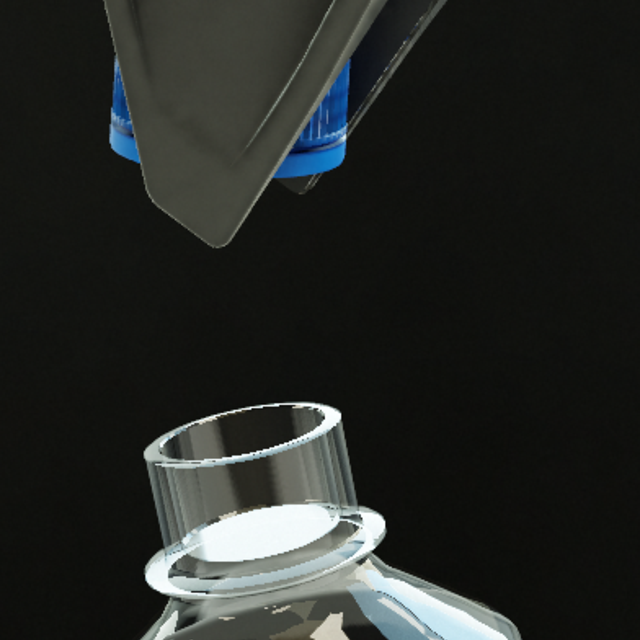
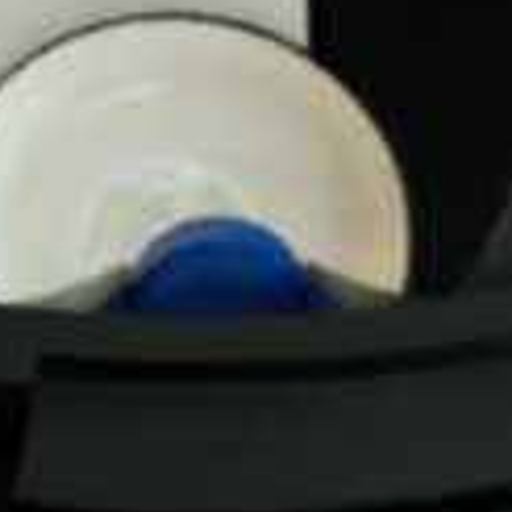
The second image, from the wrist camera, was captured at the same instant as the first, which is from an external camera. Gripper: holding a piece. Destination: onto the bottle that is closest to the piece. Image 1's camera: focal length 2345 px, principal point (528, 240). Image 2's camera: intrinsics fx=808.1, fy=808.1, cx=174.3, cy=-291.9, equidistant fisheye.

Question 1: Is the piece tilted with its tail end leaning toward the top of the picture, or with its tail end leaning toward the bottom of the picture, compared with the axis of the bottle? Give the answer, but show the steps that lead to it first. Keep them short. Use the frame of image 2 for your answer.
Leading end at (216, 291)
10 mm back along its center line: (217, 311)
If it were straight, that would be at (216, 298)
The difference has a component of 13.6 px toward the bottom of the picture
At about 5.26 px/mm, that's 13.6 / 5.26 = 2.6 mm
Its tail end leans asin(2.6 / 10) = 15° that way, so its leading end points toward the top of the picture
Final answer: down
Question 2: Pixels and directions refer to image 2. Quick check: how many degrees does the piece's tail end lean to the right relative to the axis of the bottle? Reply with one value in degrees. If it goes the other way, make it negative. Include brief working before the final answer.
Leading end at (216, 291)
10 mm back along its center line: (217, 311)
If it were straight, that would be at (216, 298)
The difference has a component of 0.8 px to the right
At about 5.83 px/mm, that's 0.8 / 5.83 = 0.1 mm
Its tail end leans asin(0.1 / 10) = 1° that way, so its leading end points to the left
Final answer: 1
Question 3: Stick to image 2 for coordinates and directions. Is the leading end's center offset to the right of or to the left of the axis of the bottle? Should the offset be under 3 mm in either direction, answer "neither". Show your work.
Leading end at (216, 291), bottle at (141, 277)
Gap along the axis ≈ 35.2 mm
Pushed straight on, it lands at (217, 273)
Its miss has a component of 76.0 px to the right
Scale that way ≈ 4.46 px/mm
Offset = 76.0 / 4.46 = 17.0 mm
Final answer: right
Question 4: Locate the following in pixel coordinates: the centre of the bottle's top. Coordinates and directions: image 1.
(242, 431)
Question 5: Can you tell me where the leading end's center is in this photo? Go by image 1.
(227, 150)
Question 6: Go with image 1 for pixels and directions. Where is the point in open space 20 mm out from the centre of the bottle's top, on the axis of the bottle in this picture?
(213, 287)
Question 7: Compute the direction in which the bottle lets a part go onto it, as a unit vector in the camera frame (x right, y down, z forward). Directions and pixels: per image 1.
[0.16, 0.96, 0.21]
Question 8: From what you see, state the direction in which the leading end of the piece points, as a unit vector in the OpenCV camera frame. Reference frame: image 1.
[-0.09, 0.96, 0.25]
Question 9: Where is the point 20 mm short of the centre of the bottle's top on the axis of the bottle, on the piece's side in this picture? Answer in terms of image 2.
(132, 286)
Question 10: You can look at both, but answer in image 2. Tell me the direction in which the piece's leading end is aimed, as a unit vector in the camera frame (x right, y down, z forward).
[0.04, 0.33, 0.94]
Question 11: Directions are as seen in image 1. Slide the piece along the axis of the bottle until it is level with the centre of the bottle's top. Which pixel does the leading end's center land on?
(275, 393)
